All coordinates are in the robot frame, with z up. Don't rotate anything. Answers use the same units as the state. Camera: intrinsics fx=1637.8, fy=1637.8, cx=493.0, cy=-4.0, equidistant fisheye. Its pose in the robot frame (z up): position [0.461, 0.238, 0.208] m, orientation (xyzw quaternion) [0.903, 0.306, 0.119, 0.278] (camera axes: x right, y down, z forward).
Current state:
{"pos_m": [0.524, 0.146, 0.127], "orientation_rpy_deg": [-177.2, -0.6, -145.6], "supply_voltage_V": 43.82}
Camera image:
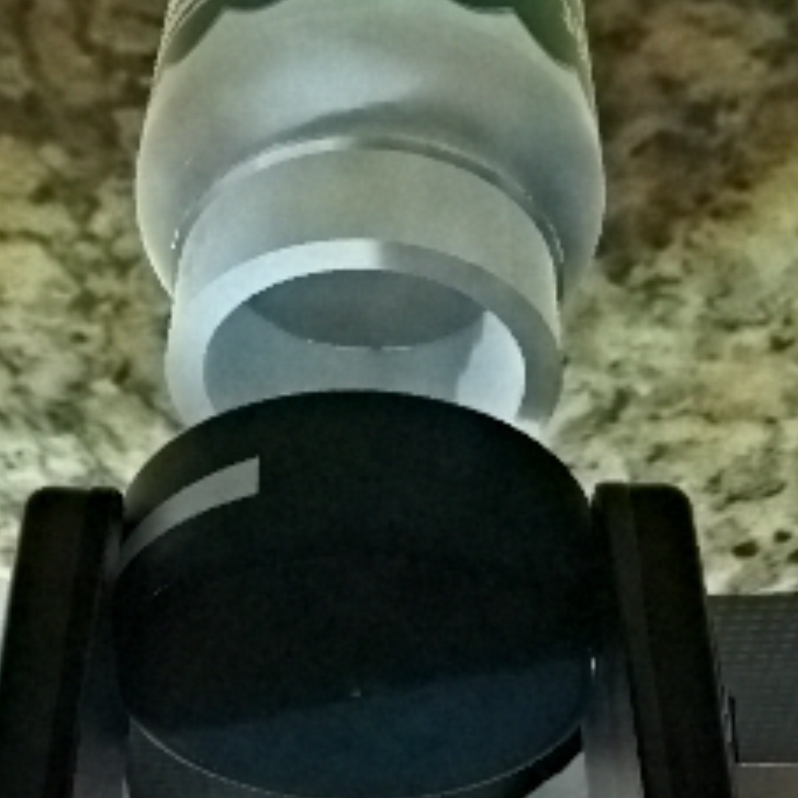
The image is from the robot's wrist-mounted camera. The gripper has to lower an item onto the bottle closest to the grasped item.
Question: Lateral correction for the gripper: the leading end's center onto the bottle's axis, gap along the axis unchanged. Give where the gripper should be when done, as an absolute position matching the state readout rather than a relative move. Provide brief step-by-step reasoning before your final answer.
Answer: Now at [0.524, 0.146, 0.127]
Move by [0.003, -0.004, 0.000]
x: 0.524 + 0.003 = 0.527
y: 0.146 - 0.004 = 0.142
z: 0.127 + 0.000 = 0.127
Final answer: [0.527, 0.142, 0.127]
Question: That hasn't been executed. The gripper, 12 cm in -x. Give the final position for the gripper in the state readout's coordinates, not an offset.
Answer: [0.404, 0.146, 0.127]
